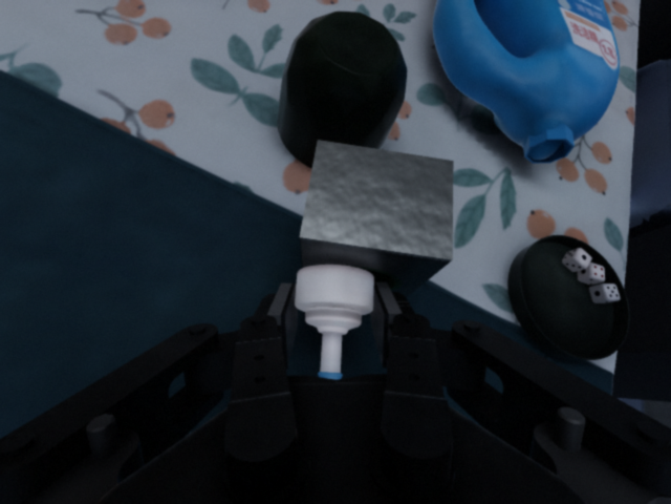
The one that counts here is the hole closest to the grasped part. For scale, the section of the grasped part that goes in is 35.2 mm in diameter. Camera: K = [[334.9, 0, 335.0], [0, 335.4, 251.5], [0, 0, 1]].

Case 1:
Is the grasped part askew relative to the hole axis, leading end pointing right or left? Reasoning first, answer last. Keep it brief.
Leading end at (335, 275)
30 mm back along its center line: (332, 343)
If it were straight, that would be at (326, 342)
The difference has a component of 5.8 px right
At about 2.34 px/mm, that's 5.8 / 2.34 = 2.5 mm
Its tail end leans asin(2.5 / 30) = 5° that way, so its leading end points left
Final answer: left

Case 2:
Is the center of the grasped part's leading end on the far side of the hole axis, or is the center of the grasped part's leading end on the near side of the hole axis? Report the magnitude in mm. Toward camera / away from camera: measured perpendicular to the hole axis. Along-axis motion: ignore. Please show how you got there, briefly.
Leading end at (335, 275), hole at (357, 280)
Gap along the axis ≈ 2.0 mm
Pushed straight in, it lands at (336, 271)
Its miss has a component of 5.7 px to the near side
Scale that way ≈ 0.61 px/mm
Offset = 5.7 / 0.61 = 9.3 mm
Final answer: 9.3 mm to the near side

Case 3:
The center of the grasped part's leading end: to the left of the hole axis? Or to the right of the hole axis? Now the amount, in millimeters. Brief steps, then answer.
Leading end at (335, 275), hole at (357, 280)
Gap along the axis ≈ 2.0 mm
Pushed straight in, it lands at (336, 271)
Its miss has a component of 22.1 px left
Scale that way ≈ 2.12 px/mm
Offset = 22.1 / 2.12 = 10.4 mm
Final answer: 10.4 mm left

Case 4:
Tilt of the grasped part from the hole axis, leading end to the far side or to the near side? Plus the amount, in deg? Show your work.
If it were straight, the grasped part would be seen about 74° from end-on
It's seen about 74° from end-on
Its tail end leans 74 - 74 = 0°
Final answer: 0°
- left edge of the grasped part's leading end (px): (297, 274)
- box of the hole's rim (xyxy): [319, 267, 396, 290]
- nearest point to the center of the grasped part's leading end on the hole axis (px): (356, 284)
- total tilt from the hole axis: 5°
